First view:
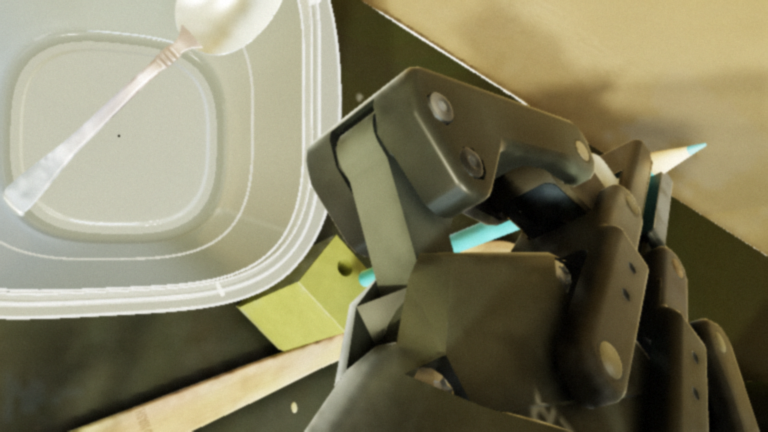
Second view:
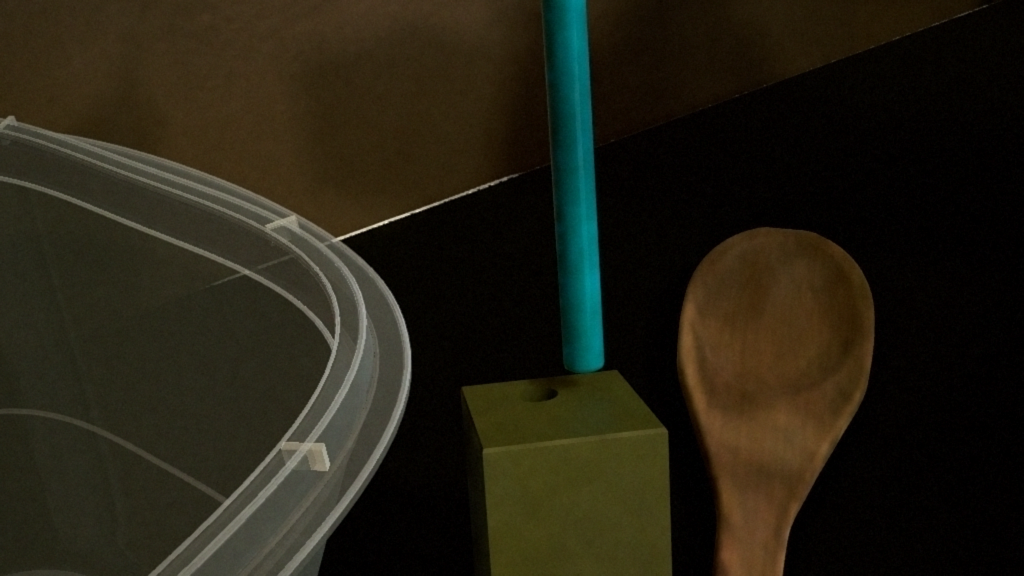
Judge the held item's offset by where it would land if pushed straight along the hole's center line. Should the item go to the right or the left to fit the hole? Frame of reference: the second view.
It should go to the left.
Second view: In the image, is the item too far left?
No
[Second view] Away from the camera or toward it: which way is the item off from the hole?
away
